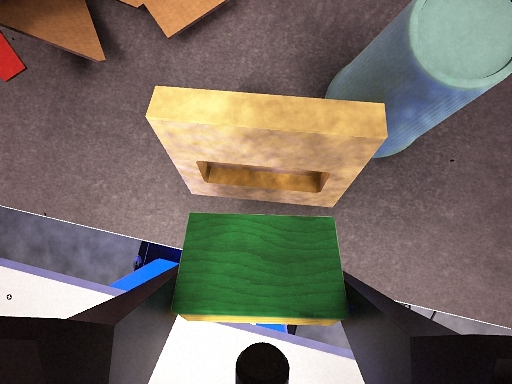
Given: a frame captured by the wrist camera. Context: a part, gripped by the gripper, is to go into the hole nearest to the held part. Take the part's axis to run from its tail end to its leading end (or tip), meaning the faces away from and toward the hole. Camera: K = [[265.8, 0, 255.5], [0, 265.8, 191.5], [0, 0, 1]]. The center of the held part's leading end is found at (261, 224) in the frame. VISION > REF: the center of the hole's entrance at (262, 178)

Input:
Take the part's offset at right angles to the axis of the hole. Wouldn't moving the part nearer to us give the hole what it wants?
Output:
No

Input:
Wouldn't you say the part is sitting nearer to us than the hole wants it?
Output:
Yes

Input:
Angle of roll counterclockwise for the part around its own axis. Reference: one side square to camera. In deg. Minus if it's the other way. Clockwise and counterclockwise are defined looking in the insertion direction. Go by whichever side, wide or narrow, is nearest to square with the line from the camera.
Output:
-1

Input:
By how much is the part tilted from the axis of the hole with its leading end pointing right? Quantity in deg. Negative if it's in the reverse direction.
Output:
-4

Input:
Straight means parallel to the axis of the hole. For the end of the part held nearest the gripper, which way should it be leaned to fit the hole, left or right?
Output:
left

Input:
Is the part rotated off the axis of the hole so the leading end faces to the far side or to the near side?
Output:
far side
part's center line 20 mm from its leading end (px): (260, 261)
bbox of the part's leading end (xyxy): [188, 210, 335, 236]
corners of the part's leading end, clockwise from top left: (188, 210), (335, 215), (323, 236), (197, 232)
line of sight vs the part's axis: 64 deg
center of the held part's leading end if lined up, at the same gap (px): (256, 226)
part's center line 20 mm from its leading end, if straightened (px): (257, 263)
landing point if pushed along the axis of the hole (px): (266, 175)
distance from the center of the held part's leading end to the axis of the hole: 4.9 mm
